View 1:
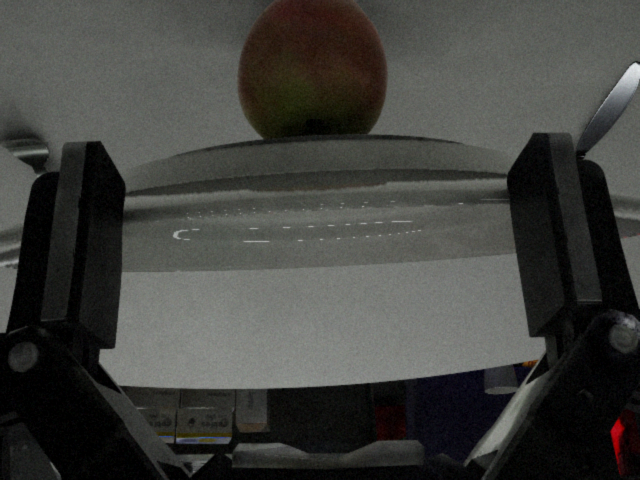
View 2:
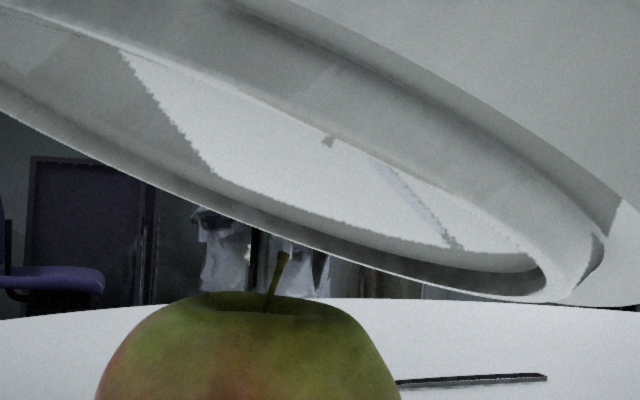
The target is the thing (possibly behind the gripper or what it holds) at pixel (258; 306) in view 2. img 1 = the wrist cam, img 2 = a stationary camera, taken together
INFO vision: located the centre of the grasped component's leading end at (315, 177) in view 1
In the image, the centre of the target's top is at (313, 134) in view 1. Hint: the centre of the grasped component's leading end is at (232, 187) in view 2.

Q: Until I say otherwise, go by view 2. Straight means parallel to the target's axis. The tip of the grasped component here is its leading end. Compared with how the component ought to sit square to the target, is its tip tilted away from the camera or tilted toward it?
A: Toward it

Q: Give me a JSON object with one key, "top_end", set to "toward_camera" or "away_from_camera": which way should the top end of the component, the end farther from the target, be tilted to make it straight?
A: {"top_end": "toward_camera"}

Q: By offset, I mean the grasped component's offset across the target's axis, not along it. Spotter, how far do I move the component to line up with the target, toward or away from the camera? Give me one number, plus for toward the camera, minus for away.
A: -2.2 mm

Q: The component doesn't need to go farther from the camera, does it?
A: Yes, it does.

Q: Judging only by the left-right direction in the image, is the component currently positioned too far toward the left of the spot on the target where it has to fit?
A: Yes

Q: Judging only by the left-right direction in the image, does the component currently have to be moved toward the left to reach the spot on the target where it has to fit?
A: No
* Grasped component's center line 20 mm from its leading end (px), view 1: (317, 225)
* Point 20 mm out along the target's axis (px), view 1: (315, 174)
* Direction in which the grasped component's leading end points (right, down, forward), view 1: [-0.05, -1.00, 0.09]
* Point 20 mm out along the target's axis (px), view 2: (263, 215)
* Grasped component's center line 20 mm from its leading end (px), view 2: (266, 104)
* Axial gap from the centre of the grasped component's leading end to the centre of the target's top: 25.7 mm
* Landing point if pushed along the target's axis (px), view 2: (224, 306)
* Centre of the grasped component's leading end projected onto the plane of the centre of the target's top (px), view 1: (312, 124)

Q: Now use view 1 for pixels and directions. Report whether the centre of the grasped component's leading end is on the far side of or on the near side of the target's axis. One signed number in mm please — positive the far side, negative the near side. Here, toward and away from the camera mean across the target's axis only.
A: -7.4

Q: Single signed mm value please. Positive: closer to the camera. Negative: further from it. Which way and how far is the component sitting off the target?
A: 7.4
